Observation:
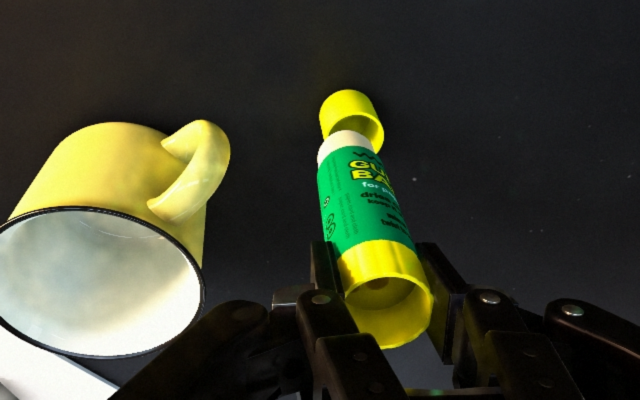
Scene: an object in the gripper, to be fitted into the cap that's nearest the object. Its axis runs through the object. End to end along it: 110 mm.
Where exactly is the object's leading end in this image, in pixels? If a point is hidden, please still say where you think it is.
[345, 153]
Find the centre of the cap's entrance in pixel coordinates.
[354, 139]
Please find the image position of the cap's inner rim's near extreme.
[347, 116]
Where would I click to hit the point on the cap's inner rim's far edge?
[360, 161]
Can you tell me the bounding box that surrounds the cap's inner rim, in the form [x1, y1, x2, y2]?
[327, 114, 381, 162]
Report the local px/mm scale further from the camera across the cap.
1.7
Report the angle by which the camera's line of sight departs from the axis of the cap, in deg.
31°
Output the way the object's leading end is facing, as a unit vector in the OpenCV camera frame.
[-0.06, -0.50, 0.86]
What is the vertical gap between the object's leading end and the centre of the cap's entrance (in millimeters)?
18.7 mm
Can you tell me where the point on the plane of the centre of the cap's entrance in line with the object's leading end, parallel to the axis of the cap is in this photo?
[339, 134]
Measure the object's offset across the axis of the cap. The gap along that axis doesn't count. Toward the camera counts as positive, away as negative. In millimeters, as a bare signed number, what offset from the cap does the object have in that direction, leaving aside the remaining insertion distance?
5.2
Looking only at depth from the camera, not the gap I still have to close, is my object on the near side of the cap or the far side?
It's on the near side.
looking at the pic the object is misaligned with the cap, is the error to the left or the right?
to the left
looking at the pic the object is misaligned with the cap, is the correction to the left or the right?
to the right
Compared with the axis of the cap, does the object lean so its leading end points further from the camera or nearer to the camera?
Further
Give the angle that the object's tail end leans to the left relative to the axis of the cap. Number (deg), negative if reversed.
1
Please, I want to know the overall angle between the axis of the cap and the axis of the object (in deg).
7°
